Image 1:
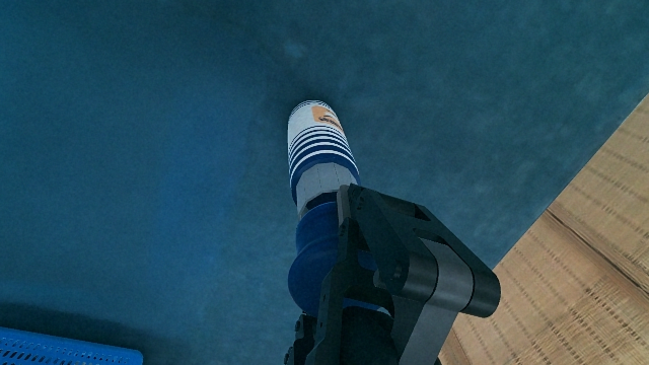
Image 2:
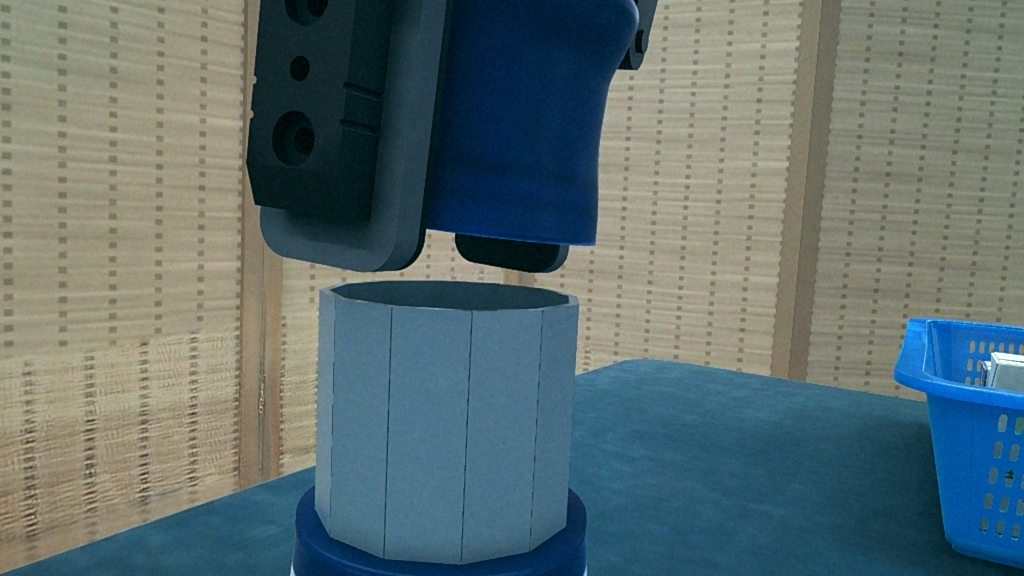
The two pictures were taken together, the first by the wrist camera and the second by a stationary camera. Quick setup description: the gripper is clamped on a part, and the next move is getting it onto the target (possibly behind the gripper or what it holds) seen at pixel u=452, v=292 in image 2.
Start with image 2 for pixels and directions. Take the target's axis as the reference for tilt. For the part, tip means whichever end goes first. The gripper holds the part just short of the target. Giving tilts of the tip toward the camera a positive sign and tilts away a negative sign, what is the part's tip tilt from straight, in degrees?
-2°
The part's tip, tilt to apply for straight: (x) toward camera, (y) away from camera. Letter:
x
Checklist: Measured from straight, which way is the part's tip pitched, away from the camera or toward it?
The tip is pitched 2° away from the camera.
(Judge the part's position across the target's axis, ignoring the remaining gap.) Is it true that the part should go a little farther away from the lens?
No
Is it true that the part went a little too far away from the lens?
Yes
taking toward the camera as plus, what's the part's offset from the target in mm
-5.0 mm
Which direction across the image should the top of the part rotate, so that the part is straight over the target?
Left
